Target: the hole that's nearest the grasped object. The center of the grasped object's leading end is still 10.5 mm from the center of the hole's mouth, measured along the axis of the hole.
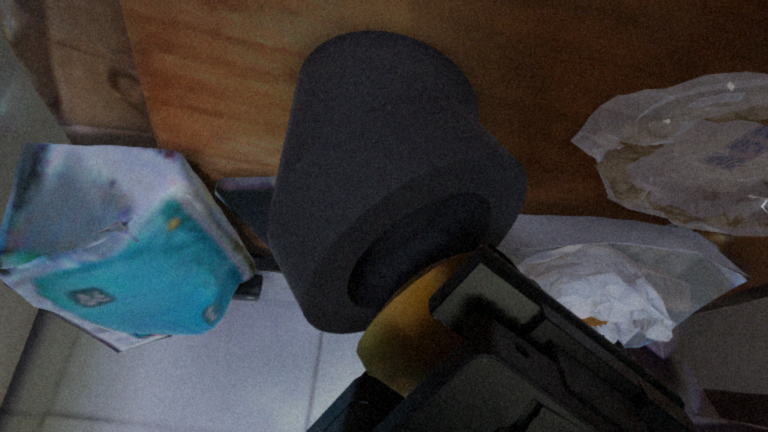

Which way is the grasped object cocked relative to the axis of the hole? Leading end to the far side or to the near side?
Near side
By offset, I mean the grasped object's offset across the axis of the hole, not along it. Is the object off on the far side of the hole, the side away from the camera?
Yes
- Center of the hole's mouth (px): [422, 254]
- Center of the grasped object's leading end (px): [416, 299]
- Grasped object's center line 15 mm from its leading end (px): [441, 328]
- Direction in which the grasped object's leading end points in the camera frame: [-0.60, -0.66, 0.46]
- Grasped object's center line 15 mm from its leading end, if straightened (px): [437, 330]
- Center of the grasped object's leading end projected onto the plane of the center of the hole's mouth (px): [403, 279]
